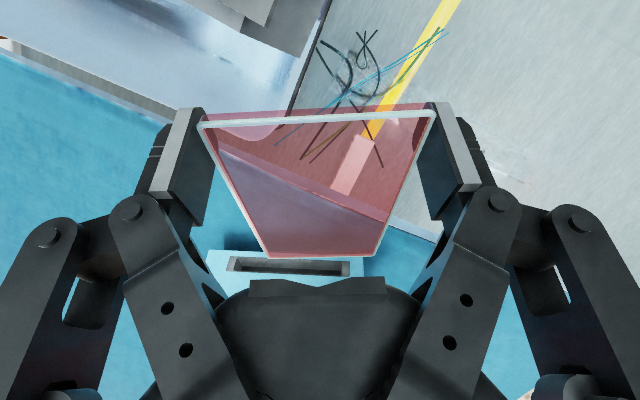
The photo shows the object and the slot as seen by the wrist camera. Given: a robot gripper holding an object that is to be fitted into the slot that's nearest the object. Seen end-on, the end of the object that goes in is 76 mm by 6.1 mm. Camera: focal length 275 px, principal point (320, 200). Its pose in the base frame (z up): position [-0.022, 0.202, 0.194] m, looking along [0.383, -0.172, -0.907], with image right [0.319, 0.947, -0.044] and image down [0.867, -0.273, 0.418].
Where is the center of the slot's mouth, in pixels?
(288, 266)
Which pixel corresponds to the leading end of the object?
(321, 254)
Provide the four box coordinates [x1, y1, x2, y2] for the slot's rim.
[232, 257, 342, 275]
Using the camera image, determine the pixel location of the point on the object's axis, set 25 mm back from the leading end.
(320, 239)
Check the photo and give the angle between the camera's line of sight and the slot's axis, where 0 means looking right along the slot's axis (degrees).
24
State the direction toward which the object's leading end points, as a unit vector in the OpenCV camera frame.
[0.02, 0.55, 0.84]
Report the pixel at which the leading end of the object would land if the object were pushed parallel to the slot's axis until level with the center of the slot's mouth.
(321, 262)
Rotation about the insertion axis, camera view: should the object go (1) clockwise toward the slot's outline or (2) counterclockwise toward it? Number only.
1
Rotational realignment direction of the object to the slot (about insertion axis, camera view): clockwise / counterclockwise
clockwise
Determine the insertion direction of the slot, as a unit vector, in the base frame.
[0.82, -0.30, -0.48]
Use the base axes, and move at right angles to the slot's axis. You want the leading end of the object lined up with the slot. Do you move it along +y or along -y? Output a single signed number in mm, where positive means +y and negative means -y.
-24
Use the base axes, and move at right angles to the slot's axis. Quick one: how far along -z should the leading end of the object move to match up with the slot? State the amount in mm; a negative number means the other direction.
-4
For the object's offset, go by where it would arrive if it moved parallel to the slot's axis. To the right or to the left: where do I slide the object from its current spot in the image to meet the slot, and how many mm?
To the left, 25 mm
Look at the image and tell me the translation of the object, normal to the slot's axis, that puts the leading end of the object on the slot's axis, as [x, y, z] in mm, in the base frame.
[-6.4, -23.7, 3.6]
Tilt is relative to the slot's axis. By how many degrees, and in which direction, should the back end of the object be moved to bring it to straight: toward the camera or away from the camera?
3°, away from the camera
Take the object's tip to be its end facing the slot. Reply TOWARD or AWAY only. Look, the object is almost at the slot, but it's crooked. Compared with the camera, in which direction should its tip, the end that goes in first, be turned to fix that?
TOWARD
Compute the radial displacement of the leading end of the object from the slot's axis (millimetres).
25
